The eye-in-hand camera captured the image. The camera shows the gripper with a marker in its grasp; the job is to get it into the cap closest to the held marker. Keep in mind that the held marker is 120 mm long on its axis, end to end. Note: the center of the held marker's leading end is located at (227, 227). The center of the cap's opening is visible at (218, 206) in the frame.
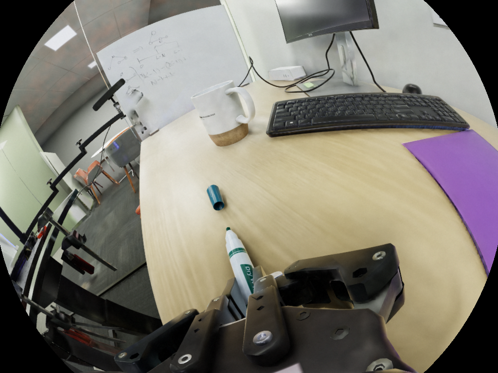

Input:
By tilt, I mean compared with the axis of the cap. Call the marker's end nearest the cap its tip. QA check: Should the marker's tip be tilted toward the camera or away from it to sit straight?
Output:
The tip should be tilted 3° toward the camera.

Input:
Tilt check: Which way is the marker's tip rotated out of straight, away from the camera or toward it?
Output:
The tip is rotated 3° away from the camera.

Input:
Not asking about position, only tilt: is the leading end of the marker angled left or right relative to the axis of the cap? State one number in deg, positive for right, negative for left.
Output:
+1

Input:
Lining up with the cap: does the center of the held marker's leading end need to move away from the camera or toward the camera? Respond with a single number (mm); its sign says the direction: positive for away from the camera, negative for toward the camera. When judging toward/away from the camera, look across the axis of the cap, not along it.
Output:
-4.1

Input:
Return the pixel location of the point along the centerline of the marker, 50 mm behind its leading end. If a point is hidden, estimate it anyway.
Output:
(241, 265)

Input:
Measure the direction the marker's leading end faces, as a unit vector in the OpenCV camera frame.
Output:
[-0.33, -0.49, 0.81]

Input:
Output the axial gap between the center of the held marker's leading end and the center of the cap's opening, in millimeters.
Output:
33.8 mm

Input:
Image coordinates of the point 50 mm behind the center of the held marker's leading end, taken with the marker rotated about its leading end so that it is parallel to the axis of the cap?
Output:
(243, 265)

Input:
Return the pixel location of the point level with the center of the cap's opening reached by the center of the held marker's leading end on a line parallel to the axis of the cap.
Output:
(219, 208)

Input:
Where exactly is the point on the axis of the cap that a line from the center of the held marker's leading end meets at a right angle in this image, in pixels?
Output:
(226, 225)
